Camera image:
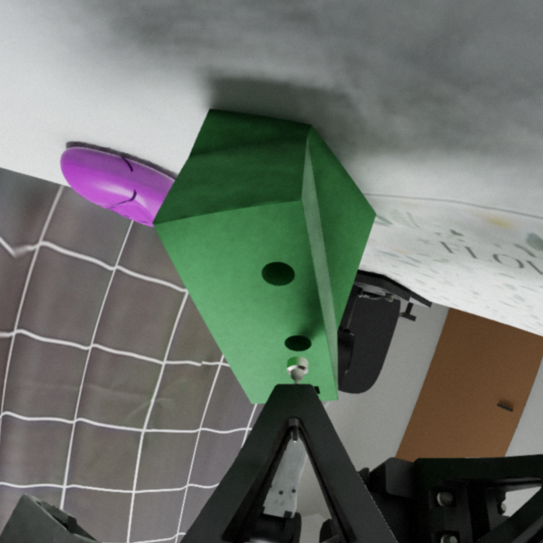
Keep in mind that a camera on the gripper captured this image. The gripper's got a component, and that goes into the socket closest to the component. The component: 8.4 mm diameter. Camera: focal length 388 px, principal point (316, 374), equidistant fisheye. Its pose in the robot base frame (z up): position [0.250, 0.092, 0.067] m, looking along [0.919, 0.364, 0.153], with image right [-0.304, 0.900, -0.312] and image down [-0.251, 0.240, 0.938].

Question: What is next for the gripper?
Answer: Move the component 1.6 mm toward the viewer. Then slide it straight in.
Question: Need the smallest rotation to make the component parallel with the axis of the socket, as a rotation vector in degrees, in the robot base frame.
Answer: [1, 0, 1]
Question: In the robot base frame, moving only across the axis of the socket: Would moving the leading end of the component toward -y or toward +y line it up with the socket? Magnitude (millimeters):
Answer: 0.9 mm -y
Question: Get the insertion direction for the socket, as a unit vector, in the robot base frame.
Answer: [0.69, 0.00, -0.72]
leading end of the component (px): (297, 362)
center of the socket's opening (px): (297, 343)
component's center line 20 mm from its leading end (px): (296, 407)
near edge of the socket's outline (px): (298, 335)
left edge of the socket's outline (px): (284, 342)
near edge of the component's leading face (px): (298, 356)
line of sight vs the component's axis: 57°
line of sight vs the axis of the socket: 54°
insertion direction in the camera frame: [0.02, -0.85, 0.52]
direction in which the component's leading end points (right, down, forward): [0.00, -0.85, 0.52]
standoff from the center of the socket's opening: 8.2 mm
